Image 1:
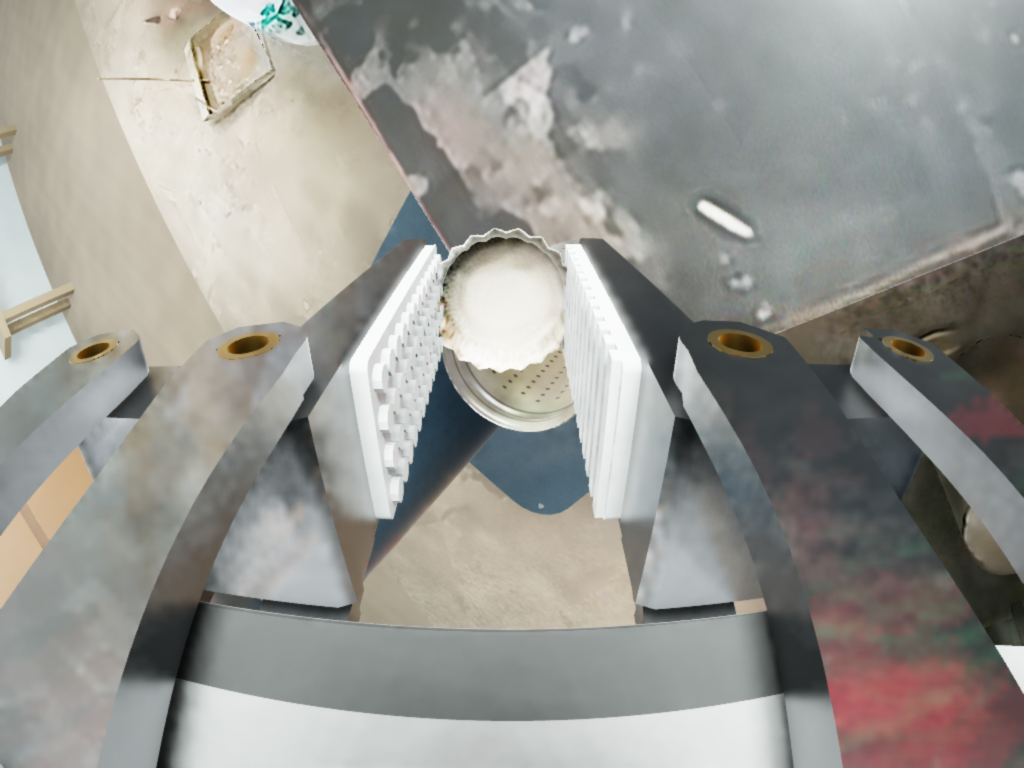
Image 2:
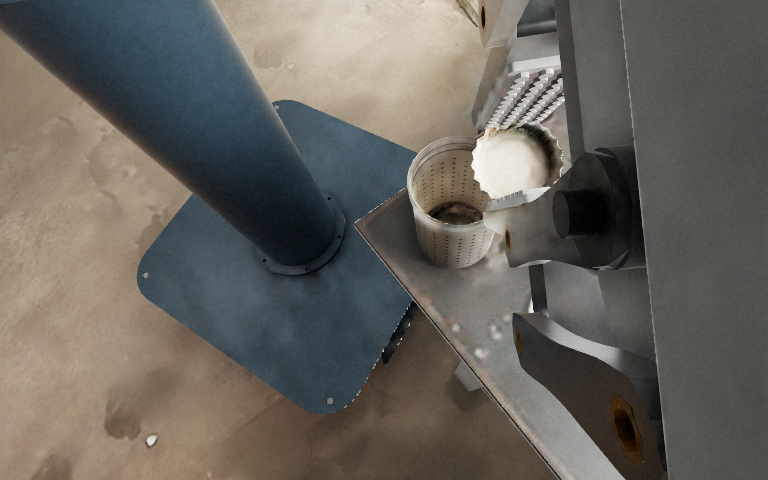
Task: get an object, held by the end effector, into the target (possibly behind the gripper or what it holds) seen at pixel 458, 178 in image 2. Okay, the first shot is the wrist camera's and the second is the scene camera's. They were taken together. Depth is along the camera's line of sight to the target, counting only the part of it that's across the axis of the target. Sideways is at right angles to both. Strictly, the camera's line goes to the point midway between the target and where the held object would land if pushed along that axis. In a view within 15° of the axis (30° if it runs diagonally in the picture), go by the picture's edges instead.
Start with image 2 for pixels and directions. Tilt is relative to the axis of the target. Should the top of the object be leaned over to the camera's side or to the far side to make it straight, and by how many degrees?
To the far side, 23 degrees.

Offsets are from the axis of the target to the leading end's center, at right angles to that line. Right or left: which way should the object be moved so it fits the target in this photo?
left

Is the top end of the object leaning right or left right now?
Right

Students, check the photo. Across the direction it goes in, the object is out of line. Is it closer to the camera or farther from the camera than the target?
Farther

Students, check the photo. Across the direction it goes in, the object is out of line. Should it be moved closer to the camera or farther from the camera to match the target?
Closer

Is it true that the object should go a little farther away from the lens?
No
